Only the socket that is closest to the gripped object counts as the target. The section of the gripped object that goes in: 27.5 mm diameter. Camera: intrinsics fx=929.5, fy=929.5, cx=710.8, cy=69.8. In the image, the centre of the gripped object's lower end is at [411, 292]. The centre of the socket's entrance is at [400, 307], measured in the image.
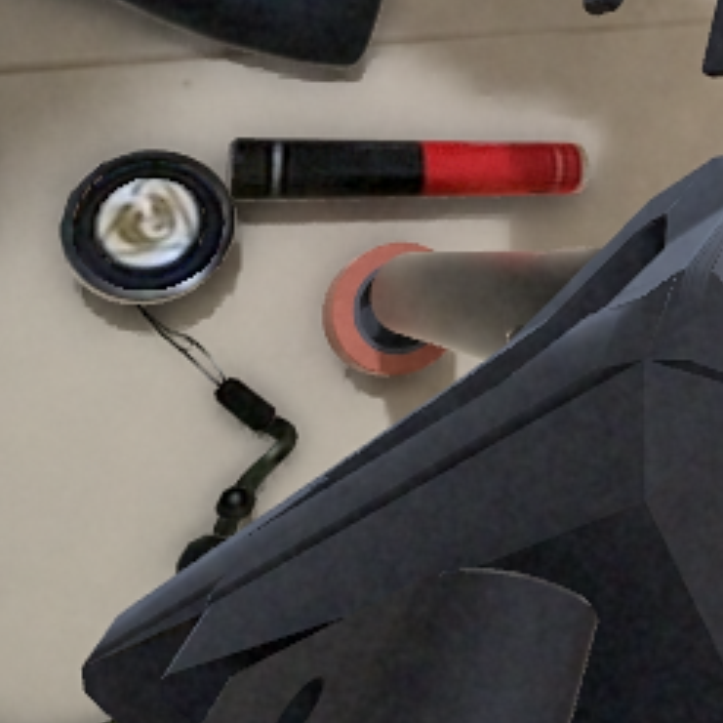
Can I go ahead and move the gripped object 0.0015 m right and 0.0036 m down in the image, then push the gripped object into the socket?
No. Tilt the gripped object's rear end 6.4° up in the image, pivoting on its leading end. Then make that move, and slide it straight in.
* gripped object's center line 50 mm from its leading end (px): [451, 298]
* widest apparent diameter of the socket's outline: 85 px
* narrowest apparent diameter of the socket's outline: 79 px
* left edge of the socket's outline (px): [359, 305]
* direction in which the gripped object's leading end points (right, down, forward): [-0.51, 0.17, 0.85]
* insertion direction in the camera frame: [-0.53, 0.27, 0.81]
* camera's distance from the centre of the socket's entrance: 36.5 cm
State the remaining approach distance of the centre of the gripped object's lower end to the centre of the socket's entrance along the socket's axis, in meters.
Hard to tell when looking along the axis: about 0.0000 to 0.0370 m. A look from the side would settle it.
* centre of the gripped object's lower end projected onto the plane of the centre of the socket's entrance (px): [397, 296]
